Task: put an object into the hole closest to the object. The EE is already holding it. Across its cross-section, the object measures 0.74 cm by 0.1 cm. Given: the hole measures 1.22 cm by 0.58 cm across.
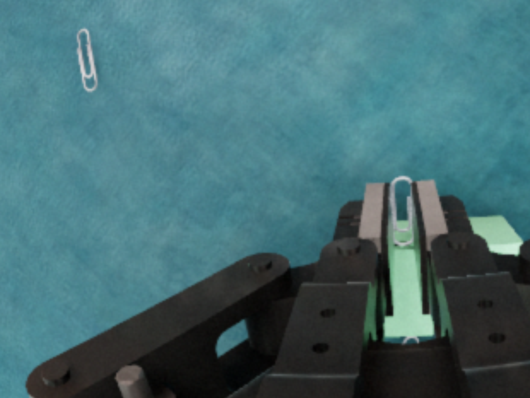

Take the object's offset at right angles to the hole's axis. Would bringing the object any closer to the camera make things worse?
Yes

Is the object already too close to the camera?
Yes

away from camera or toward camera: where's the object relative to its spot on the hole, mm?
toward camera, 8.5 mm

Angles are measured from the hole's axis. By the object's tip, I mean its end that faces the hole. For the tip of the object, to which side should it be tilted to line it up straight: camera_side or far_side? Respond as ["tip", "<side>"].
["tip", "camera_side"]

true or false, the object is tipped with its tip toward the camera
false

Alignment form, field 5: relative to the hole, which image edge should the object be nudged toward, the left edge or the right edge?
Right edge

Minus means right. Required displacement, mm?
-1.6 mm

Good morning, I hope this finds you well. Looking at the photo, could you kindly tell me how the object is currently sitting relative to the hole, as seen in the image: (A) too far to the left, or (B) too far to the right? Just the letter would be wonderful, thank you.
A
